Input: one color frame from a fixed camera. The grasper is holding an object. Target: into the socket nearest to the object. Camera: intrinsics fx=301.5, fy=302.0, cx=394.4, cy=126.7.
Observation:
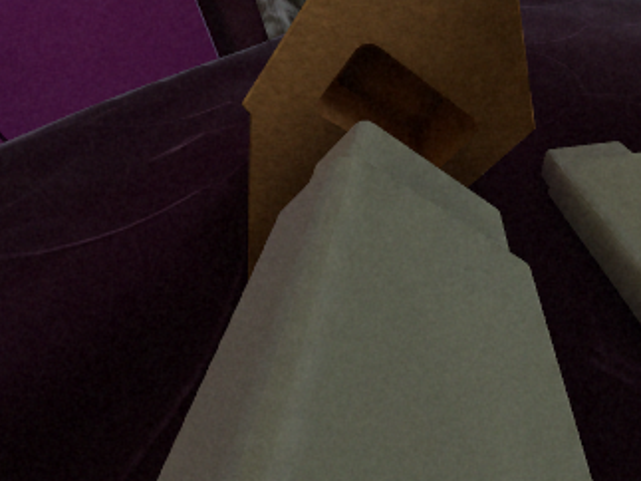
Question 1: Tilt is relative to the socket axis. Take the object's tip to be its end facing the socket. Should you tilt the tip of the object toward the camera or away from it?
away
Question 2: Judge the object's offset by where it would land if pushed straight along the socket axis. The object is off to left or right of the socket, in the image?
Left
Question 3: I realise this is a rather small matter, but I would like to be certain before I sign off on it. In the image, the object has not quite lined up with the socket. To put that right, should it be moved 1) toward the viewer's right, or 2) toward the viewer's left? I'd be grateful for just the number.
1
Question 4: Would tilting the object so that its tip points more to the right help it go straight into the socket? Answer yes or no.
no
